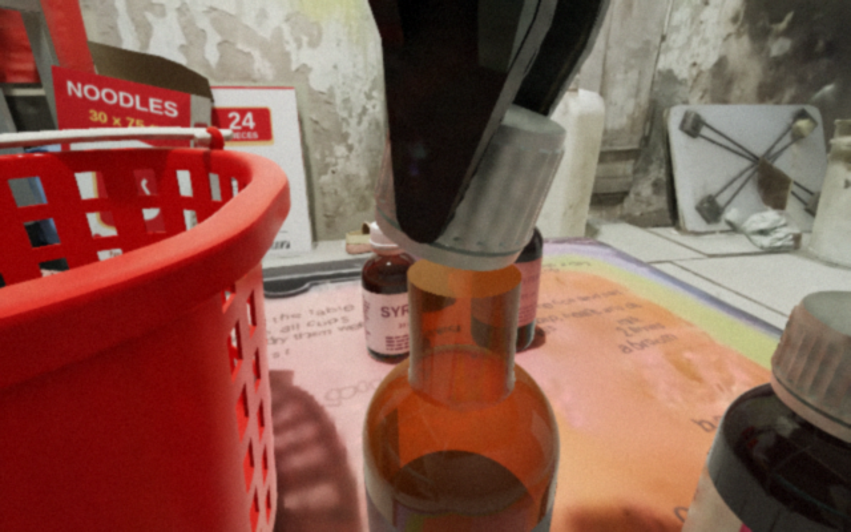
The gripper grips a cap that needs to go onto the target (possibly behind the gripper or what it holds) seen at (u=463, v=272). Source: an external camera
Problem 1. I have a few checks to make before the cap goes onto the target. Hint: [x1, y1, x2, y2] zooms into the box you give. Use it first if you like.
[330, 120, 630, 420]
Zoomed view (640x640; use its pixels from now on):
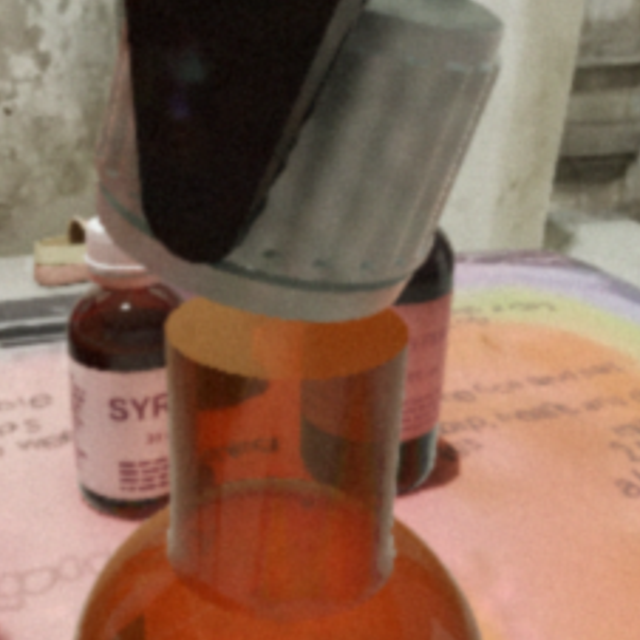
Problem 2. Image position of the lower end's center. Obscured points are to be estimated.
[250, 237]
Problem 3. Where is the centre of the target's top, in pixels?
[285, 325]
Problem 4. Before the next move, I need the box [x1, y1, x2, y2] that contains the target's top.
[163, 282, 409, 380]
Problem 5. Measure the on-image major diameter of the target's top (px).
246 px
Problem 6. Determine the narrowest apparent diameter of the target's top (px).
97 px
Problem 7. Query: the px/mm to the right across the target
10.1
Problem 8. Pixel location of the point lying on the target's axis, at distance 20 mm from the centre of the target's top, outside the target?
[291, 123]
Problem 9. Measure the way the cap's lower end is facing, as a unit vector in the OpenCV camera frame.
[-0.24, 0.84, 0.49]
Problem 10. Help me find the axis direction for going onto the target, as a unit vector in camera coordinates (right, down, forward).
[0.01, 0.92, 0.38]
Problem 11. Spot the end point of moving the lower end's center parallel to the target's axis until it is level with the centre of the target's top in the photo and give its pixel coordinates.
[249, 317]
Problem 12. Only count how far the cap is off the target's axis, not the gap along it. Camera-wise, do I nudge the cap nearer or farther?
nearer
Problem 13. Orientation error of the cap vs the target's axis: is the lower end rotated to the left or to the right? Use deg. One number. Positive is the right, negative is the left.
-15
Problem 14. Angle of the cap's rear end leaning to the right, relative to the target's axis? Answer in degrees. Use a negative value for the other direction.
15
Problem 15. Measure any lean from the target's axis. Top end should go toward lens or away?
away
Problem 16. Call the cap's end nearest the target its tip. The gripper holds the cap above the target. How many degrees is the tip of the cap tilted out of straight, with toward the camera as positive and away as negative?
-7°
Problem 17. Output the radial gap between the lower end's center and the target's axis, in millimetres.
4.0 mm
